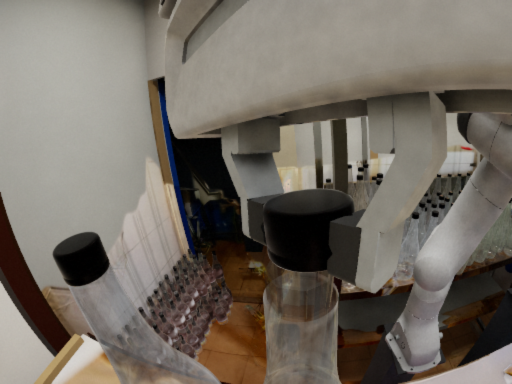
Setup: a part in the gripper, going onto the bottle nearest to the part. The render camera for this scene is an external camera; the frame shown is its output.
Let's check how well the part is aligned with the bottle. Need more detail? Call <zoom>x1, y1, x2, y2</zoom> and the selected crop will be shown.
<zoom>210, 130, 390, 310</zoom>
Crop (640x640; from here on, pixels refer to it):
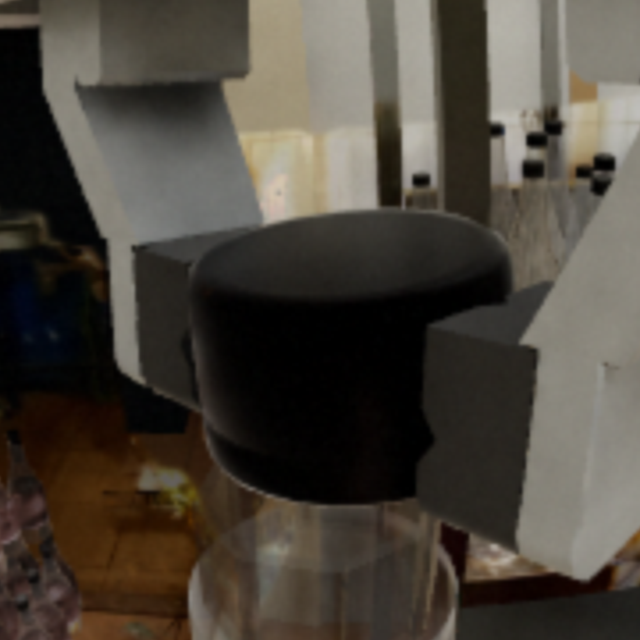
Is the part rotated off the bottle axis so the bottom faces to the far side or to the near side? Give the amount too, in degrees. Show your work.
If it were straight, the part would be seen about 57° from end-on
It's seen about 61° from end-on
Its top leans 61 - 57 = 4° to the far side, so its bottom points to the near side
So: 4° to the near side
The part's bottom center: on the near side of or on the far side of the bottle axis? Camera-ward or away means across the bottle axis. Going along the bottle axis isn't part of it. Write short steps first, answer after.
Bottom at x=359, y=420, bottle at x=320, y=488
Gap along the axis ≈ 4.5 mm
Pushed straight on, it lands at x=359, y=458
Its miss has a component of 29.2 px to the far side
Scale that way ≈ 6.0 px/mm
Offset = 29.2 / 6.0 = 4.9 mm
So: far side
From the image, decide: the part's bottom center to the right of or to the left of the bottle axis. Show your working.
Bottom at x=359, y=420, bottle at x=320, y=488
Gap along the axis ≈ 4.5 mm
Pushed straight on, it lands at x=359, y=458
Its miss has a component of 39.5 px right
Scale that way ≈ 10.27 px/mm
Offset = 39.5 / 10.27 = 3.8 mm
So: right
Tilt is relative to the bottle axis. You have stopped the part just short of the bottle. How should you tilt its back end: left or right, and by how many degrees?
Right, 3°
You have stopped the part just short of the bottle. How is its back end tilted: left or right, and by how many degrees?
Left, 3°
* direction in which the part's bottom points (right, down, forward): [0.14, 0.96, 0.24]
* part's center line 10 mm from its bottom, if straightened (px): x=358, y=328
